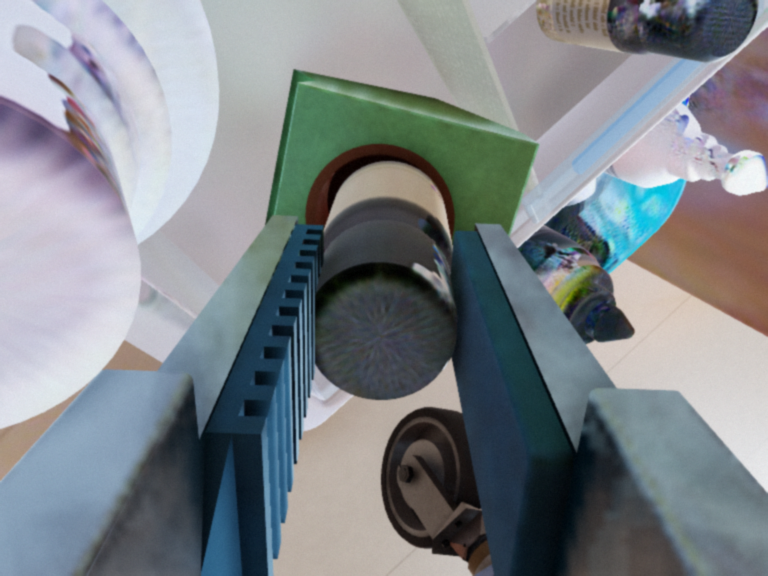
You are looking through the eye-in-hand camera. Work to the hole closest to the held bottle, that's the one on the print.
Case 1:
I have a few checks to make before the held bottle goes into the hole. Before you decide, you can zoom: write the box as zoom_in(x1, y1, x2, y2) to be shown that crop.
zoom_in(220, 70, 560, 410)
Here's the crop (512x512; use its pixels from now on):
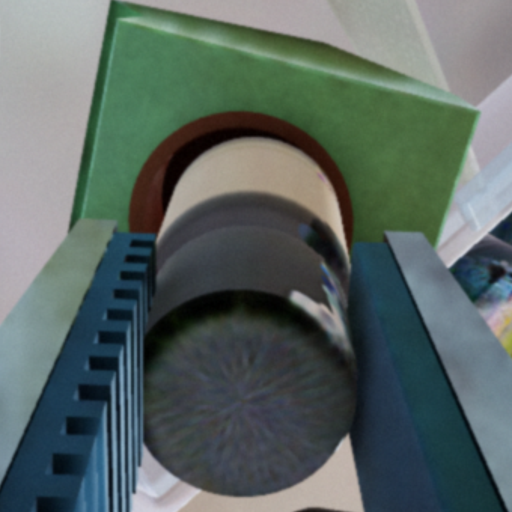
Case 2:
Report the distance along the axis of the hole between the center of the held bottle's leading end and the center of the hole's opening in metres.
Can't tell exactly from nearly end-on: probably 0.0000 to 0.0130 m. A look from the side would help.
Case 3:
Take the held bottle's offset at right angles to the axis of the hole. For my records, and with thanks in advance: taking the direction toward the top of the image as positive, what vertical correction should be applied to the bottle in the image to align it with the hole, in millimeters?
-1.6 mm
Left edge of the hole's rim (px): (143, 224)
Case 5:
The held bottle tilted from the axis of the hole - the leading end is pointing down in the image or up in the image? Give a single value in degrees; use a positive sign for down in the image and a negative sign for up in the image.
-2
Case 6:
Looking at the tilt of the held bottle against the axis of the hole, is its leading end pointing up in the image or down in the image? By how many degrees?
Up, 2°
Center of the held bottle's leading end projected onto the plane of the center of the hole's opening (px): (255, 215)
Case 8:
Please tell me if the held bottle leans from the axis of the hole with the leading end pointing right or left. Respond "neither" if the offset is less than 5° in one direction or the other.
neither
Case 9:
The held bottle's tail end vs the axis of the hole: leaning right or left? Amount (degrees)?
Right, 2°
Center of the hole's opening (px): (240, 226)
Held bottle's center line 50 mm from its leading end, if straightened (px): (225, 344)
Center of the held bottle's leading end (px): (254, 220)
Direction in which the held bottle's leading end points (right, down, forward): [0.03, -0.38, 0.93]
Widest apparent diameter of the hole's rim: 195 px
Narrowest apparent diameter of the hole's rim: 189 px
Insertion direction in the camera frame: [0.06, -0.34, 0.94]
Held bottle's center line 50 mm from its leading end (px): (243, 363)
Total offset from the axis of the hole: 0.0027 m
